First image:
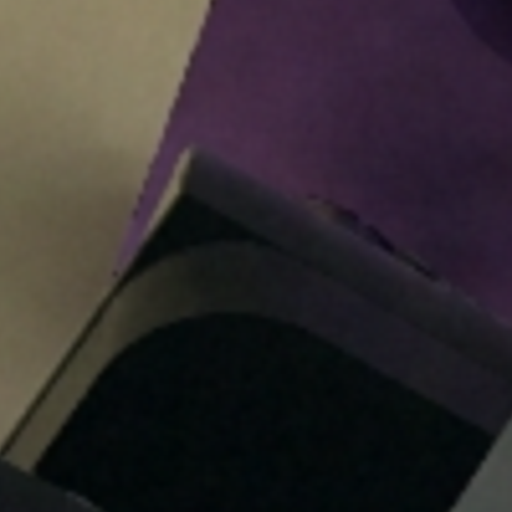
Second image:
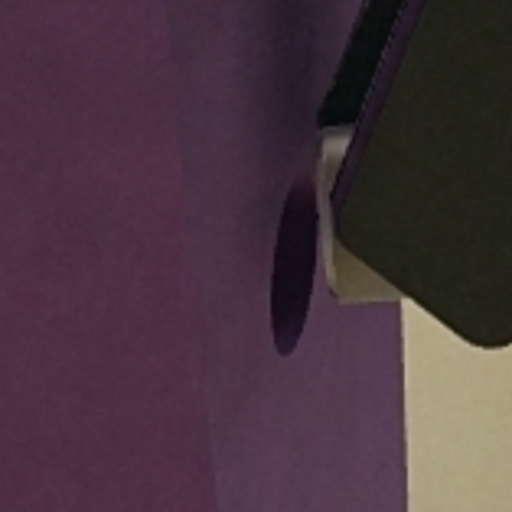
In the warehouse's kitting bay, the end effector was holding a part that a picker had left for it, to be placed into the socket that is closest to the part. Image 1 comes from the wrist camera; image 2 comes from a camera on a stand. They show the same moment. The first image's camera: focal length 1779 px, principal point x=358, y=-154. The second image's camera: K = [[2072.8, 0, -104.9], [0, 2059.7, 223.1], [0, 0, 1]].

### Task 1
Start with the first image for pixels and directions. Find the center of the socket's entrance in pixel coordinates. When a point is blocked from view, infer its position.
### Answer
x=354, y=246
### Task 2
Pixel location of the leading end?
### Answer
x=322, y=228
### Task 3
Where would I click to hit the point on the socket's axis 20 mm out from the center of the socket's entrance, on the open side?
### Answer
x=221, y=424
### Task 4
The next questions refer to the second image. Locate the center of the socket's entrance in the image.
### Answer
x=295, y=264
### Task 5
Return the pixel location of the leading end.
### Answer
x=324, y=216
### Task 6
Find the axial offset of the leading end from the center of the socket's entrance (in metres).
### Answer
0.0031 m
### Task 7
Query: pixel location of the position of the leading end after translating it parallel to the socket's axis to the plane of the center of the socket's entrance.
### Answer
x=278, y=211
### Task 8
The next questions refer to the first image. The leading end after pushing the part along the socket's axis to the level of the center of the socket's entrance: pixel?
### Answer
x=343, y=201
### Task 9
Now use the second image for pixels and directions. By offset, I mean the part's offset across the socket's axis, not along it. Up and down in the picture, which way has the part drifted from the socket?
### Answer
Up
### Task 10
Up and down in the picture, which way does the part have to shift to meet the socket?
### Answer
Down
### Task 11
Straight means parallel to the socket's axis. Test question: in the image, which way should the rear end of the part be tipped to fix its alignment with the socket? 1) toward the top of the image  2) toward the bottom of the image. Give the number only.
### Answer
2
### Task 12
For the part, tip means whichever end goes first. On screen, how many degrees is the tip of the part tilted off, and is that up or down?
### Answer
10°, down
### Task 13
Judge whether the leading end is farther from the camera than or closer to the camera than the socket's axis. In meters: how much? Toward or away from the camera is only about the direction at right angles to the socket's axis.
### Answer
closer, 0.0068 m
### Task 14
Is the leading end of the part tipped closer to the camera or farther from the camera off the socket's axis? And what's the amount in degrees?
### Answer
closer, 10°
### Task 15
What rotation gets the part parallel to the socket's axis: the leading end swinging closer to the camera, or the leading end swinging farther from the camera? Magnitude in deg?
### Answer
farther, 10°
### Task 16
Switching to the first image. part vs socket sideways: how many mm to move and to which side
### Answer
3.2 mm, right
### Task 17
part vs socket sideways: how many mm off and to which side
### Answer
3.2 mm, left
